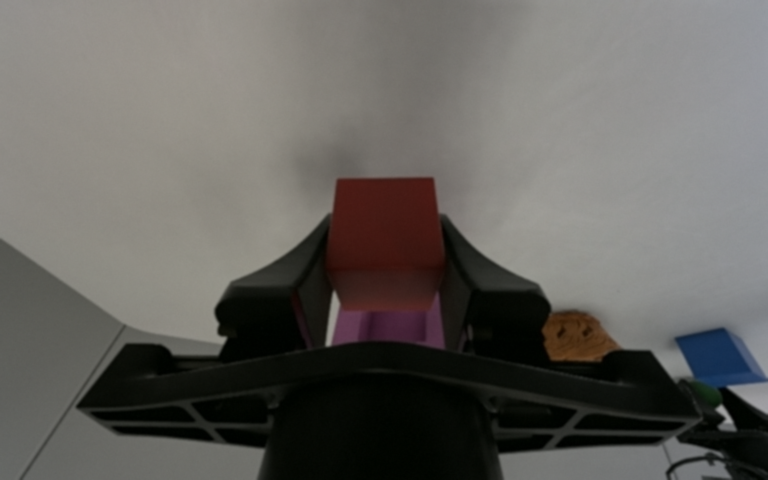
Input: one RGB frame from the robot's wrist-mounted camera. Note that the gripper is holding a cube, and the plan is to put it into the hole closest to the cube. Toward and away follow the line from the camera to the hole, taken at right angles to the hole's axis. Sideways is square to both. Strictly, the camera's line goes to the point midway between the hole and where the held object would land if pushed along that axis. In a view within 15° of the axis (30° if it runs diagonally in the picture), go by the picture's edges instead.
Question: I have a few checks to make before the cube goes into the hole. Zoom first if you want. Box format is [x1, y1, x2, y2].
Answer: [240, 160, 480, 400]
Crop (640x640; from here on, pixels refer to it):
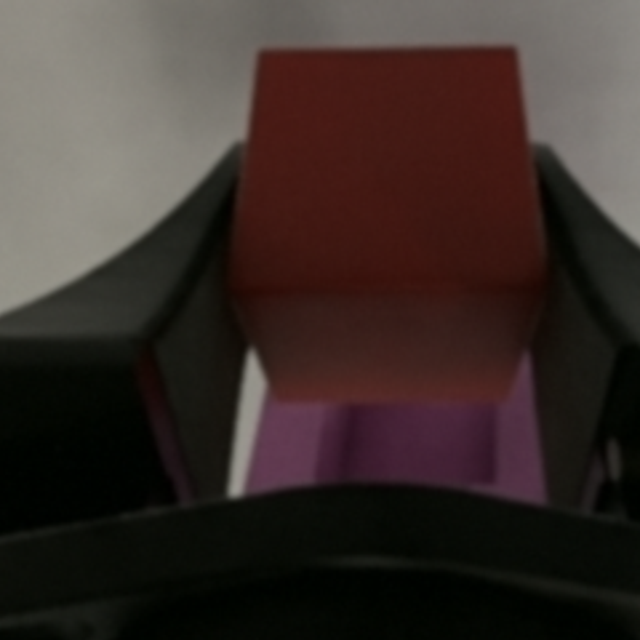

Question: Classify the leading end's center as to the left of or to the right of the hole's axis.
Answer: Right

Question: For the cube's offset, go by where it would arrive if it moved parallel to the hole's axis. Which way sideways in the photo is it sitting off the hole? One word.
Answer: right

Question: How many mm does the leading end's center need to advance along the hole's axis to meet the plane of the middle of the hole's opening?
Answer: 55.0 mm

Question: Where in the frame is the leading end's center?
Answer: (391, 293)

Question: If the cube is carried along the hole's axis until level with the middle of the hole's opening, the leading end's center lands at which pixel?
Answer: (442, 408)

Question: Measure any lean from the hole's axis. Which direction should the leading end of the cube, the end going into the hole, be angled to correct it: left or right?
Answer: right

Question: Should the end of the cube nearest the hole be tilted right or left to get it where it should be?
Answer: right

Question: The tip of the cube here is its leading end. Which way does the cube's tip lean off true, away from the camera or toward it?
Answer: Away

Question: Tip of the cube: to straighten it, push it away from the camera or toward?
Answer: Toward

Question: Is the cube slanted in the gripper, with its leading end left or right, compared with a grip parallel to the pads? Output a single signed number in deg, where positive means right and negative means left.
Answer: 0

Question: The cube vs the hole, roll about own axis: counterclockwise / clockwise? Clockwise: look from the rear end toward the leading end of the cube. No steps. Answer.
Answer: Counterclockwise

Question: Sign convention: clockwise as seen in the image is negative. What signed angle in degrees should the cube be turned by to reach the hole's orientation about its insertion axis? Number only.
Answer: -5

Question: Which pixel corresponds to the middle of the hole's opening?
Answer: (409, 392)

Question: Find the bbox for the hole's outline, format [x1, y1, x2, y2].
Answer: [312, 310, 499, 485]

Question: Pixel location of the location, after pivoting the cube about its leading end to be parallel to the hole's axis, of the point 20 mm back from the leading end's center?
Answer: (365, 236)

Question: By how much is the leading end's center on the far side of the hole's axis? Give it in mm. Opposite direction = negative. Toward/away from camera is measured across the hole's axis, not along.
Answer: -8.3

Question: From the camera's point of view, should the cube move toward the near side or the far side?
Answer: Toward the far side.

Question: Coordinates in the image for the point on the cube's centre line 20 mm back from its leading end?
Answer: (389, 244)

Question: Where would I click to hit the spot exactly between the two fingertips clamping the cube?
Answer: (390, 190)

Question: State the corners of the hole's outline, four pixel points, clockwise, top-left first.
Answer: (340, 316), (499, 310), (495, 485), (312, 482)

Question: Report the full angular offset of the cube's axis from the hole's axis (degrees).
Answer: 15

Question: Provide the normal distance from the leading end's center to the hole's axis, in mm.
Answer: 10.3
